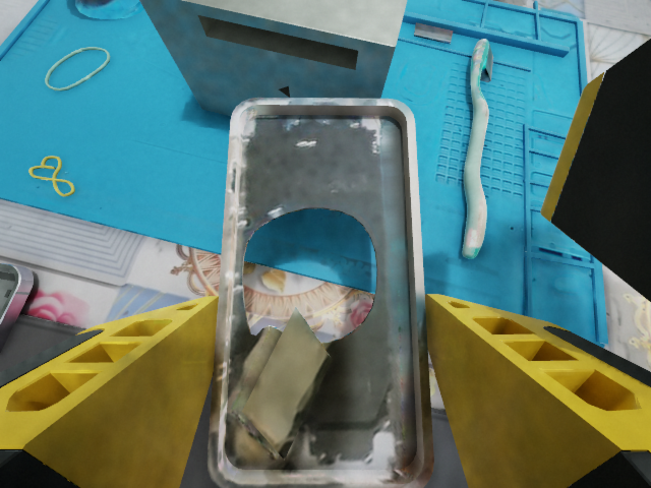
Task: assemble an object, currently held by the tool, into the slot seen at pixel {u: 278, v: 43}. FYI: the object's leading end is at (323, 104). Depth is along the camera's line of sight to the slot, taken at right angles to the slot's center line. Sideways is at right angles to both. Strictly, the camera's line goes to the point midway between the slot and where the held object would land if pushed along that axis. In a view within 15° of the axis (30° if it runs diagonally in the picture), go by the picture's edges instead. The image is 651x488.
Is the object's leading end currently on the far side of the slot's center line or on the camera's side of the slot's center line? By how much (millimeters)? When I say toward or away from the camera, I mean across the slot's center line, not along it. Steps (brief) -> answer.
Leading end at (323, 104), slot at (278, 43)
Gap along the axis ≈ 32.3 mm
Pushed straight in, it lands at (340, 53)
Its miss has a component of 26.5 px towards the camera
Scale that way ≈ 1.91 px/mm
Offset = 26.5 / 1.91 = 13.9 mm
So: 13.9 mm to the camera's side
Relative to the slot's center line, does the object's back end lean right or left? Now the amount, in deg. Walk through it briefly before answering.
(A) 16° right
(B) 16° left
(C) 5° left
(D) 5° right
Leading end at (323, 104)
50 mm back along its center line: (322, 211)
If it were straight, that would be at (290, 201)
The difference has a component of 34.0 px right
At about 2.4 px/mm, that's 34.0 / 2.4 = 14.2 mm
Its back end leans asin(14.2 / 50) = 16° that way, so its leading end points left
So: A
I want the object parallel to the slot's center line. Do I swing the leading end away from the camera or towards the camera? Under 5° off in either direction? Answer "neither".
neither
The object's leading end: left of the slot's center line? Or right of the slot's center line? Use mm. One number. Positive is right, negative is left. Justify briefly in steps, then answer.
Leading end at (323, 104), slot at (278, 43)
Gap along the axis ≈ 32.3 mm
Pushed straight in, it lands at (340, 53)
Its miss has a component of 62.9 px right
Scale that way ≈ 2.2 px/mm
Offset = 62.9 / 2.2 = 28.6 mm
So: 28.6
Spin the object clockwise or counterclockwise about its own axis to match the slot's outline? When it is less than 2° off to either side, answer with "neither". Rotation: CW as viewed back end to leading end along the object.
neither
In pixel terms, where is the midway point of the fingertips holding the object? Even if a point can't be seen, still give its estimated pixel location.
(321, 304)
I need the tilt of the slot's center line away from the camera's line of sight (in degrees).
41
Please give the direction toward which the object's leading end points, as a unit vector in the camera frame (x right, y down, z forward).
[0.00, -0.99, 0.15]
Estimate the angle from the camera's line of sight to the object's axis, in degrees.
51
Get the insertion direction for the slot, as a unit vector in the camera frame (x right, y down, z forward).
[0.25, -0.93, 0.27]
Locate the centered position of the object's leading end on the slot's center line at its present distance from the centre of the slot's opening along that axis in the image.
(257, 91)
